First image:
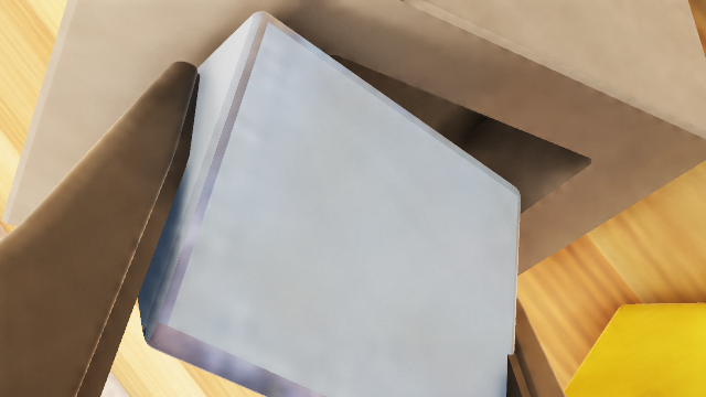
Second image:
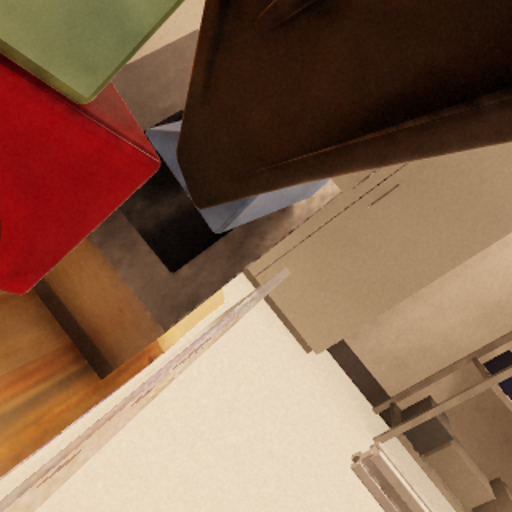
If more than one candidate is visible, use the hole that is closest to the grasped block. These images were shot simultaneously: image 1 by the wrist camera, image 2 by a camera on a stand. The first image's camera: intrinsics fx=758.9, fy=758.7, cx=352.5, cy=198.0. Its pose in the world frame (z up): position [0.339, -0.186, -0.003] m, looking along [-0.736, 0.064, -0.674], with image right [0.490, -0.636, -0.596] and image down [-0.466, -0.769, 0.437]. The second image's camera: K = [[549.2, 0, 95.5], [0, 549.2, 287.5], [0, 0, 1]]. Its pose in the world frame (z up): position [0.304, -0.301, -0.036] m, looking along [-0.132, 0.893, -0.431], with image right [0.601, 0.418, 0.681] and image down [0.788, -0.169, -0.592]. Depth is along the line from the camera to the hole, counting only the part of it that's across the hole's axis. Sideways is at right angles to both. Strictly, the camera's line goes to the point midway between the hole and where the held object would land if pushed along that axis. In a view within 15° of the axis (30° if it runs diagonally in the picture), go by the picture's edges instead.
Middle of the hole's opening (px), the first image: (392, 186)
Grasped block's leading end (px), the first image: (311, 163)
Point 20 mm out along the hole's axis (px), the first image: (391, 363)
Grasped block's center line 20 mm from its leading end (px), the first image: (260, 354)
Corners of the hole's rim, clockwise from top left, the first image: (329, 52), (596, 160), (433, 275), (211, 210)
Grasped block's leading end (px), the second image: (227, 167)
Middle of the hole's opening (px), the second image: (178, 186)
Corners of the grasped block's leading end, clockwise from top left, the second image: (142, 132), (238, 108), (308, 200), (214, 238)
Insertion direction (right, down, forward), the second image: [-0.24, 0.34, 0.91]
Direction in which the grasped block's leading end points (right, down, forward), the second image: [-0.30, 0.45, 0.84]
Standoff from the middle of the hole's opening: 3.1 mm
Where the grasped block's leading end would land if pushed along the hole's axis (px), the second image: (221, 174)
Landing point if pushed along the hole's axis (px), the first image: (313, 138)

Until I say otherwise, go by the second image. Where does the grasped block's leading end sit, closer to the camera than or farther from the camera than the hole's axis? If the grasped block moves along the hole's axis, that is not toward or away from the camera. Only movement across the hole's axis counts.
Farther

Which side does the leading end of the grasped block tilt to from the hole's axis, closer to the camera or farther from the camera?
Closer

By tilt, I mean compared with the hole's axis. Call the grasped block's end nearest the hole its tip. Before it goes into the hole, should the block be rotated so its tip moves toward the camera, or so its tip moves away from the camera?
It should be rotated so its tip moves away from the camera.

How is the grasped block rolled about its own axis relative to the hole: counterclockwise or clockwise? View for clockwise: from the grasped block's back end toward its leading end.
Clockwise

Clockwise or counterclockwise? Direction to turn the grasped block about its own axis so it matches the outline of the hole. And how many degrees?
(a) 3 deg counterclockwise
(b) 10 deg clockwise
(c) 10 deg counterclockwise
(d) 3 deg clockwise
c

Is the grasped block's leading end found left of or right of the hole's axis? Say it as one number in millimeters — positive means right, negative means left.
5.9

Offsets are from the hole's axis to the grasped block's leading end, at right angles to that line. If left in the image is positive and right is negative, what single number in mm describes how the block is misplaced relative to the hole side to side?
-5.9 mm
